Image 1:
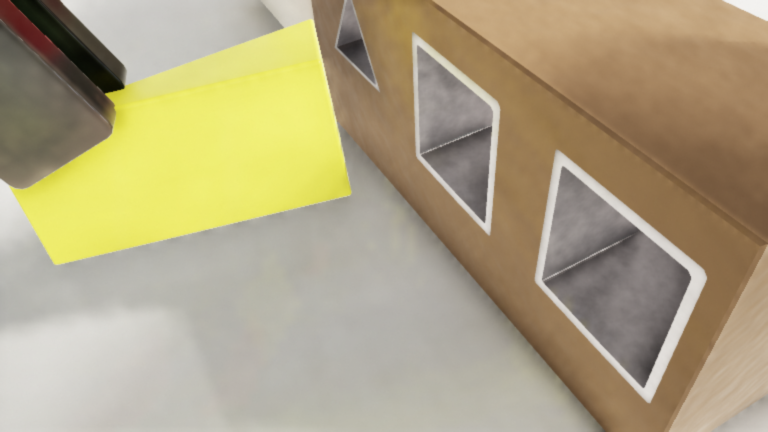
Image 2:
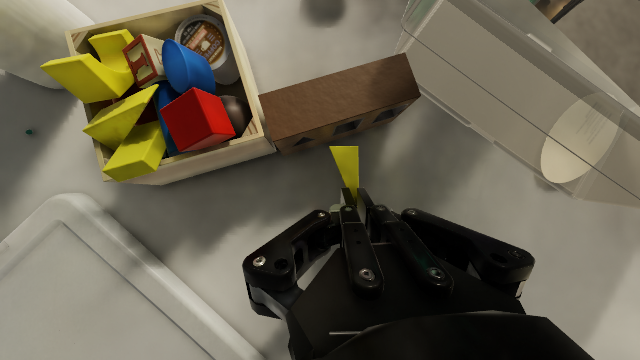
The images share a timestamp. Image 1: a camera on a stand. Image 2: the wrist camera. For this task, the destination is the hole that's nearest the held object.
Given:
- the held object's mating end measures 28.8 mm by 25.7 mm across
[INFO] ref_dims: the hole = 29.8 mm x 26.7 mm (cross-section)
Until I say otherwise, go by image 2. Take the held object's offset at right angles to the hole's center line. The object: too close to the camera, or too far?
Too close
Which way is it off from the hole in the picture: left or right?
Left
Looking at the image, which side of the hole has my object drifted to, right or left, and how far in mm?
Left, 9.4 mm
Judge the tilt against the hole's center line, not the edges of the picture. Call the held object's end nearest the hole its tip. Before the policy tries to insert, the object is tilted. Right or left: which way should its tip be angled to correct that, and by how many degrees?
Left, 19 degrees
